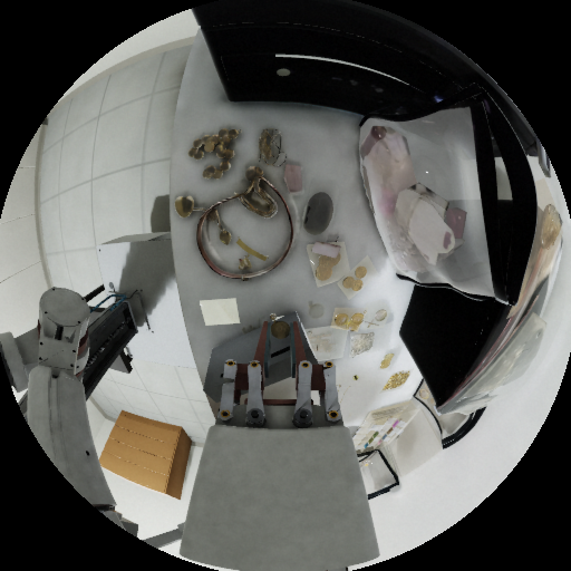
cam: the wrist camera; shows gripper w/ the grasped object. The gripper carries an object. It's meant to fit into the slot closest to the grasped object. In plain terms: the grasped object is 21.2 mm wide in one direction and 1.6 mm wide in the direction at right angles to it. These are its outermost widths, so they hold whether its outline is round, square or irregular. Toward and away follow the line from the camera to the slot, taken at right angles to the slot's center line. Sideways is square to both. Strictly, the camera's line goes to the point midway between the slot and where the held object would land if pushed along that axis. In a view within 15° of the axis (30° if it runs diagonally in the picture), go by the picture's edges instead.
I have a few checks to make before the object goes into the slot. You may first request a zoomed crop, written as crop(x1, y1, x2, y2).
crop(230, 280, 350, 400)
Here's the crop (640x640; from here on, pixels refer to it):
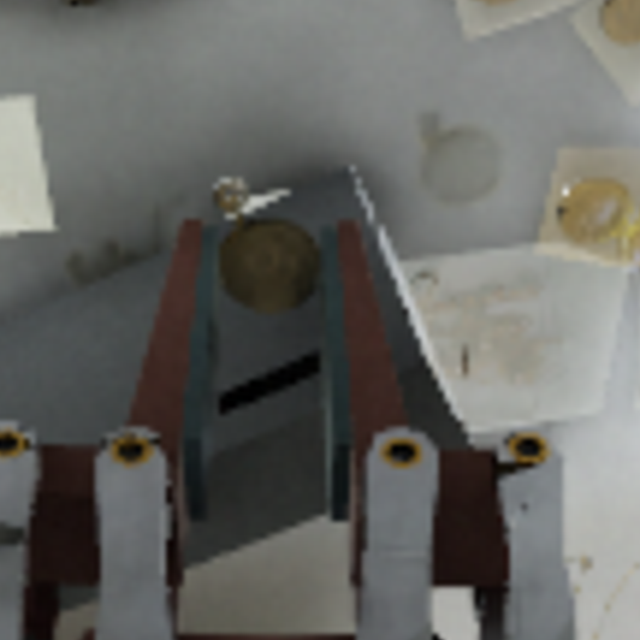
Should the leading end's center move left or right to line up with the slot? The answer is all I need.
Left
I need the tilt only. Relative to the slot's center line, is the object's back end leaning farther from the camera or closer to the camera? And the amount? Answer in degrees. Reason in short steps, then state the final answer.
If it were straight, the object would be seen about 54° from end-on
It's seen about 62° from end-on
Its back end leans 62 - 54 = 8° farther from the camera, so its leading end points closer to the camera
Answer: Farther, 8°
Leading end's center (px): (292, 309)
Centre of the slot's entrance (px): (274, 381)
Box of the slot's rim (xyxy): [215, 345, 335, 417]
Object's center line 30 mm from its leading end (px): (227, 188)
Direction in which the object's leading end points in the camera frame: [0.42, 0.87, 0.26]
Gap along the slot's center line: 12.3 mm
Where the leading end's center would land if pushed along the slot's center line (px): (316, 350)
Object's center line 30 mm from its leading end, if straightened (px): (226, 198)
